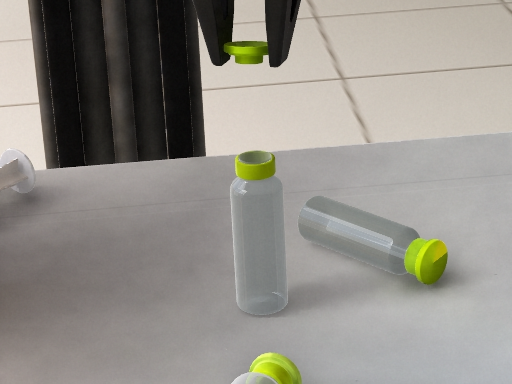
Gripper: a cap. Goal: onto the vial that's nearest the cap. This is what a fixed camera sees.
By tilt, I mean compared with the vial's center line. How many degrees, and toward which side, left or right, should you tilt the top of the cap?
2 degrees, left
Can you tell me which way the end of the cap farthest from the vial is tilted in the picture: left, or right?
Right
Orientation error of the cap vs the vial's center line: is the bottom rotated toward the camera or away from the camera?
toward
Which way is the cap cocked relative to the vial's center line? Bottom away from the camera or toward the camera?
toward
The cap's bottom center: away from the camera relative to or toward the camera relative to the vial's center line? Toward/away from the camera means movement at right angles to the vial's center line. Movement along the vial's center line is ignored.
toward
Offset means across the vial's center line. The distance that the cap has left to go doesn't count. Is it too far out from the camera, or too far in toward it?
Too far in toward the camera, 2.7 mm.
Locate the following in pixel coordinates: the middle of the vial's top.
(255, 157)
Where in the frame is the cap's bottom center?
(249, 62)
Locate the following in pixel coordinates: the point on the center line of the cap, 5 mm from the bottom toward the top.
(248, 48)
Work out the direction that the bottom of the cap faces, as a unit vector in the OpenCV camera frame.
[0.00, 0.98, 0.21]
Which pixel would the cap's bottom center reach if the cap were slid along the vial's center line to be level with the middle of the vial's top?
(253, 160)
